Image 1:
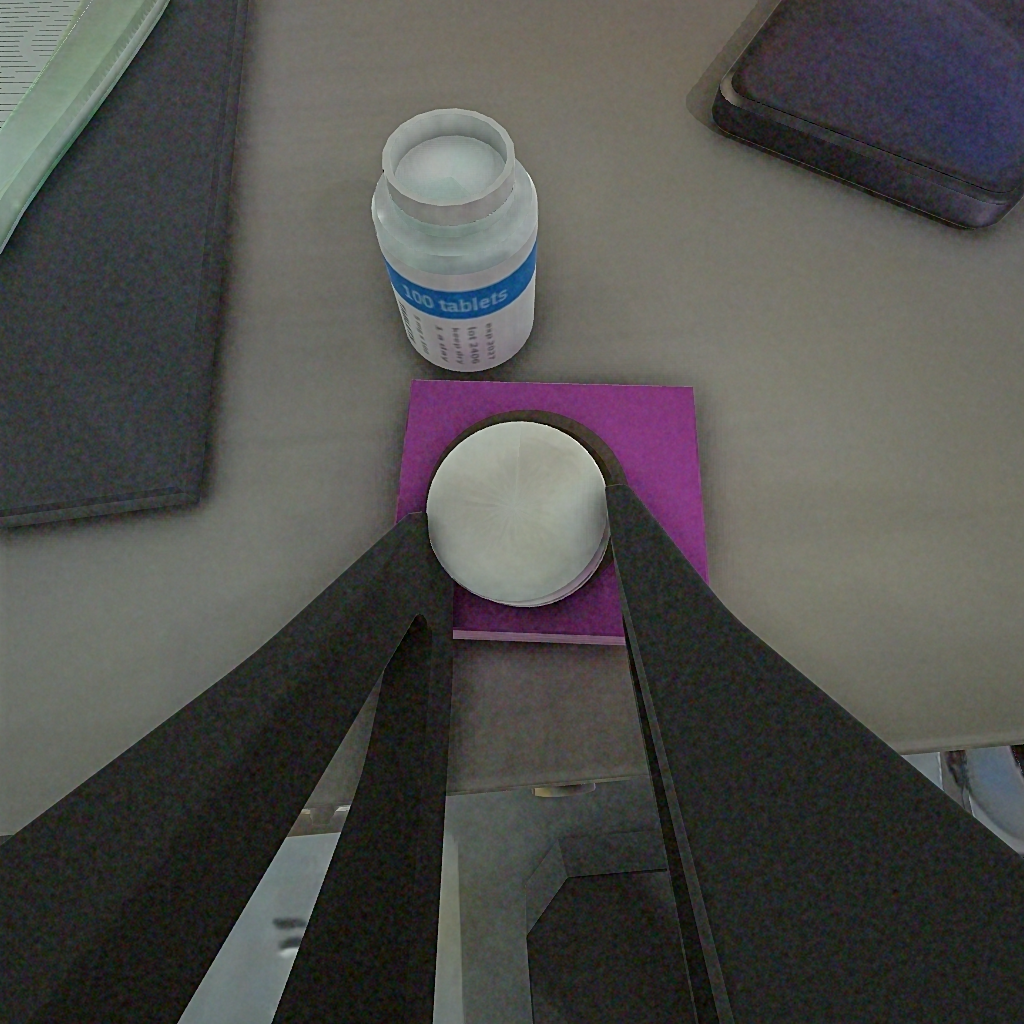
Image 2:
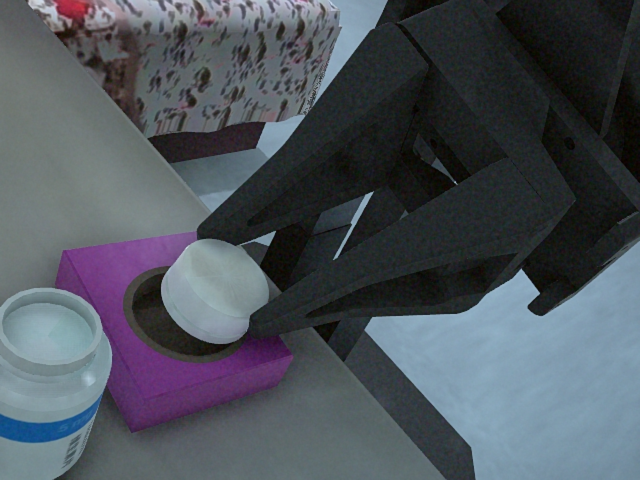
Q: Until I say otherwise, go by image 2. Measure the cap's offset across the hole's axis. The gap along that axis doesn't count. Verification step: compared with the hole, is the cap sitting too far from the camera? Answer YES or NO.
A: YES

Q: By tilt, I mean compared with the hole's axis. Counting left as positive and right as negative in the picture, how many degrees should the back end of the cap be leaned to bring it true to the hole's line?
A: 12°

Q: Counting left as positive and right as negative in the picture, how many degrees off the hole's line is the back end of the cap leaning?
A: -12°

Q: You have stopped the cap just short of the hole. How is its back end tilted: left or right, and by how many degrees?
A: Right, 12°

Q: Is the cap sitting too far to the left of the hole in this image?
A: No

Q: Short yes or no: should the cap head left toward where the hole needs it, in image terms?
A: Yes

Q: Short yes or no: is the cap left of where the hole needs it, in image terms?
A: No
